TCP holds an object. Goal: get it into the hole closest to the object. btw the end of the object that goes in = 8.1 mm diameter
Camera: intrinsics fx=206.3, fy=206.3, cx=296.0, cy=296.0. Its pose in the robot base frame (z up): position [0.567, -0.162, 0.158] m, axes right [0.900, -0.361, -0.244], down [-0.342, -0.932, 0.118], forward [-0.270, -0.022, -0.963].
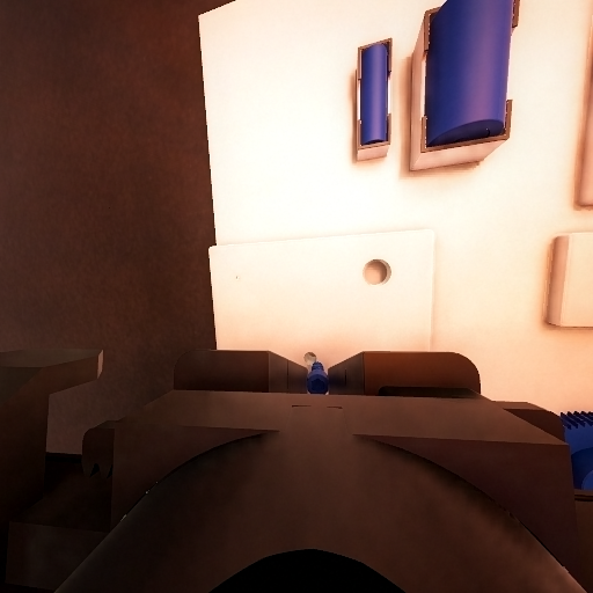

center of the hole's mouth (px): (310,358)
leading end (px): (317,367)
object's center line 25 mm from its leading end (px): (317,382)
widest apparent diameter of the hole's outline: 13 px
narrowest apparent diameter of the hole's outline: 12 px
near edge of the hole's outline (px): (312,352)
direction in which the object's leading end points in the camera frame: [0.10, 0.00, 1.00]
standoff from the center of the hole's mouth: 3.7 mm
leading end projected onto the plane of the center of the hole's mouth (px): (318,365)
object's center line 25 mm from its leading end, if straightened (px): (311,387)
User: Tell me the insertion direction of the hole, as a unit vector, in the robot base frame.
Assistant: [0.00, 0.00, -1.00]
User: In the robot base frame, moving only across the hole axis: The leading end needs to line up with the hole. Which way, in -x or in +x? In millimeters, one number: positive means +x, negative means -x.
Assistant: -3.9
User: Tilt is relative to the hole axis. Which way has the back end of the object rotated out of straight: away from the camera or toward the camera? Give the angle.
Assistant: Toward the camera, 9°
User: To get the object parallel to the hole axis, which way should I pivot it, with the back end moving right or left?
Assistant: left
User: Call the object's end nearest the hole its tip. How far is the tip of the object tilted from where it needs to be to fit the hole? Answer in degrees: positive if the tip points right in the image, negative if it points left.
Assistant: -6°
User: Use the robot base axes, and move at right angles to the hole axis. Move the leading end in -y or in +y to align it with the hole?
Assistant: +y
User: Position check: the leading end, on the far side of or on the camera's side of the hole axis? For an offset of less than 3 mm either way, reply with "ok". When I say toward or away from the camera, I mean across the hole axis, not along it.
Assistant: ok
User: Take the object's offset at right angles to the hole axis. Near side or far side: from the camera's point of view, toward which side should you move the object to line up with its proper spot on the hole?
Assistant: Near side
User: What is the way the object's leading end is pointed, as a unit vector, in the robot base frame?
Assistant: [-0.18, -0.06, -0.98]
